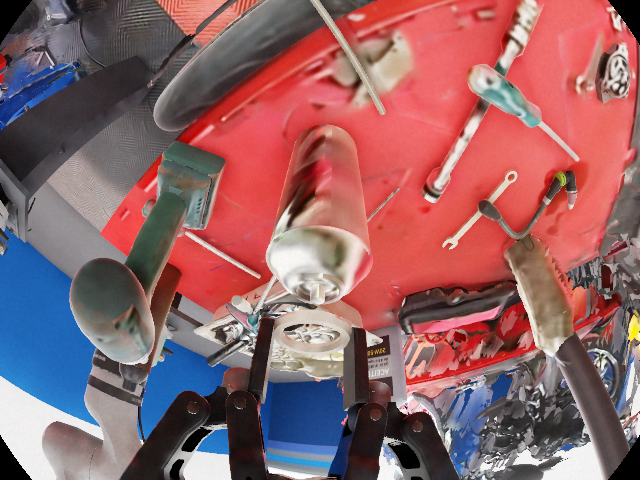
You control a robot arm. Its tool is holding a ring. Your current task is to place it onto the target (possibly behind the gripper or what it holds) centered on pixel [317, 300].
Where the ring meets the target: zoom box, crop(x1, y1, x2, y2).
crop(240, 280, 350, 390)
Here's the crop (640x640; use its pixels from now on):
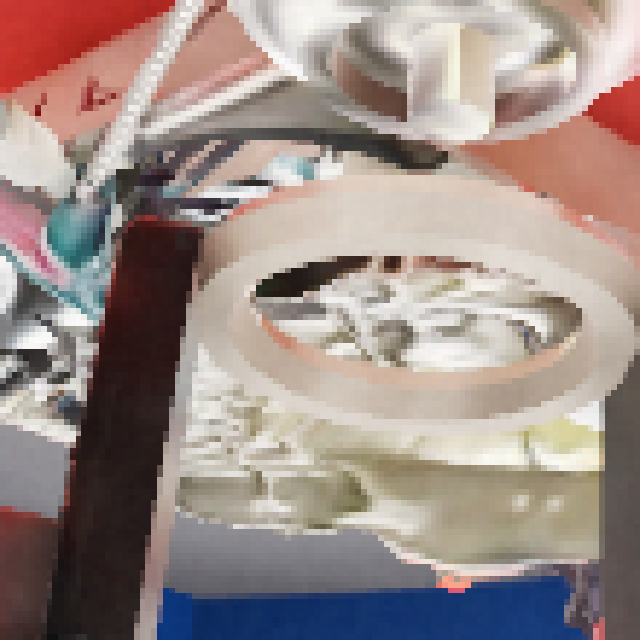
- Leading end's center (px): [418, 291]
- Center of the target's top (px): [449, 121]
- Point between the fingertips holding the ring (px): [417, 294]
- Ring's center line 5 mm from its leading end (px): [414, 341]
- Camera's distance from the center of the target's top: 14.4 cm
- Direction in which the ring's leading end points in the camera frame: [0.05, -0.65, 0.76]
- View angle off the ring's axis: 61 degrees
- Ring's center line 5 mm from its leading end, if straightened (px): [415, 343]
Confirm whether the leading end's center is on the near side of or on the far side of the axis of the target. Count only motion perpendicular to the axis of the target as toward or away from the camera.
Near side
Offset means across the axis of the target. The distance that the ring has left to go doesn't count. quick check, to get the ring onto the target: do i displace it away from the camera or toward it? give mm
away from the camera, 2 mm
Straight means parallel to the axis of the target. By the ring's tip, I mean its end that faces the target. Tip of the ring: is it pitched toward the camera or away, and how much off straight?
Away, 7°
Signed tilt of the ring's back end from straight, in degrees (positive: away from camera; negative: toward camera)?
-7°
